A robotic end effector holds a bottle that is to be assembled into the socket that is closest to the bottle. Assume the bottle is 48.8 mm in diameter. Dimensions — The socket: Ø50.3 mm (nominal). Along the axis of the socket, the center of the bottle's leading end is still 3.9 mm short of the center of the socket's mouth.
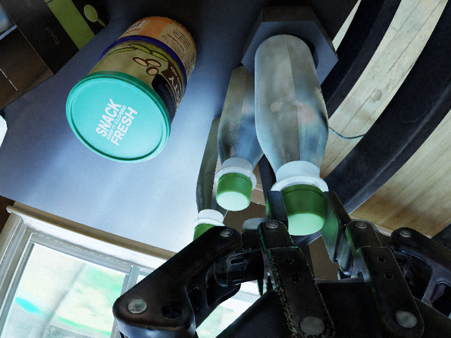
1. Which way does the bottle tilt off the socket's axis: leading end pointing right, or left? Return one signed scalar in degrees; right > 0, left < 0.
-3
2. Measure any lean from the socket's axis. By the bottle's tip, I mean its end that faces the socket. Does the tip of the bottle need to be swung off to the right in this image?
Yes.
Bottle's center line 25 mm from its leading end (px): (285, 74)
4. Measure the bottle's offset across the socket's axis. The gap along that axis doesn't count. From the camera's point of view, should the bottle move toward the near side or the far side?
Toward the far side.
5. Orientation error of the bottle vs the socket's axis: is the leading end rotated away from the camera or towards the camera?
Towards
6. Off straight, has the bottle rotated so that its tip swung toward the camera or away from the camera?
Toward the camera
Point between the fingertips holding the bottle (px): (299, 207)
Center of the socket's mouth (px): (289, 60)
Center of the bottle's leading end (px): (283, 59)
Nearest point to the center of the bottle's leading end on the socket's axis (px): (290, 61)
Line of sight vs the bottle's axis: 30°
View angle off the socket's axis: 26°
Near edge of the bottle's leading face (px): (281, 34)
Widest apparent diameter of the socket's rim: 58 px
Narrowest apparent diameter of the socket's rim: 50 px
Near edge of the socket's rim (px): (288, 33)
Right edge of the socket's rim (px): (318, 59)
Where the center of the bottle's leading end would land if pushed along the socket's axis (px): (283, 57)
